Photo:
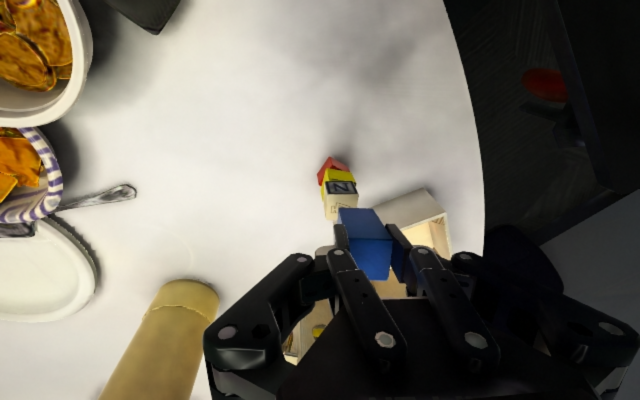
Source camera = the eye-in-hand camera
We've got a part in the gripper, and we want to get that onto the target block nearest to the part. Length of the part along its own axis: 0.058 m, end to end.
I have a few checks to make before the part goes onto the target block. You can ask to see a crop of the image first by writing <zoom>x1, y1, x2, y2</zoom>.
<zoom>270, 140, 450, 320</zoom>
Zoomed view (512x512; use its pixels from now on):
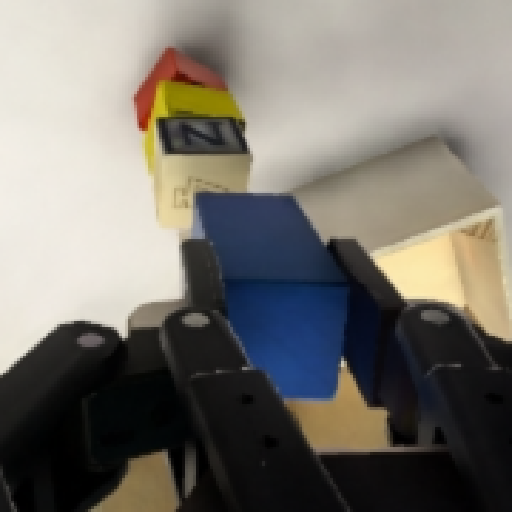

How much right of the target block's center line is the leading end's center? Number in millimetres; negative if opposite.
5.7

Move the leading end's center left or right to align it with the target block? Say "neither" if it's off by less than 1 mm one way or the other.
Left

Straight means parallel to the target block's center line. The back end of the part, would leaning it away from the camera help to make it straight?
Yes

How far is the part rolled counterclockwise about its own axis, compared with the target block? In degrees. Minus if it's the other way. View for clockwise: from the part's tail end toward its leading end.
-1

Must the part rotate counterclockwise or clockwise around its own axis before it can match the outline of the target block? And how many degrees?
Counterclockwise, 1 degree

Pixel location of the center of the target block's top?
(205, 192)

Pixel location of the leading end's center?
(240, 239)

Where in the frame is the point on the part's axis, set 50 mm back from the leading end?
(271, 324)

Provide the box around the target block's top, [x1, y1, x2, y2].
[159, 153, 253, 229]

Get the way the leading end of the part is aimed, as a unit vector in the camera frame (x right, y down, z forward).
[-0.01, -0.29, 0.96]

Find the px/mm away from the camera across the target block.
2.5

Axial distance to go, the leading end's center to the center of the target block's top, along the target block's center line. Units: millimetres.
32.7 mm

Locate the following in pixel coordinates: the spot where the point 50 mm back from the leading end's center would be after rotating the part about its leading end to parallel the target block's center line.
(283, 364)

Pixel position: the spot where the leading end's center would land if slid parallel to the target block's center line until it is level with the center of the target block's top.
(220, 181)
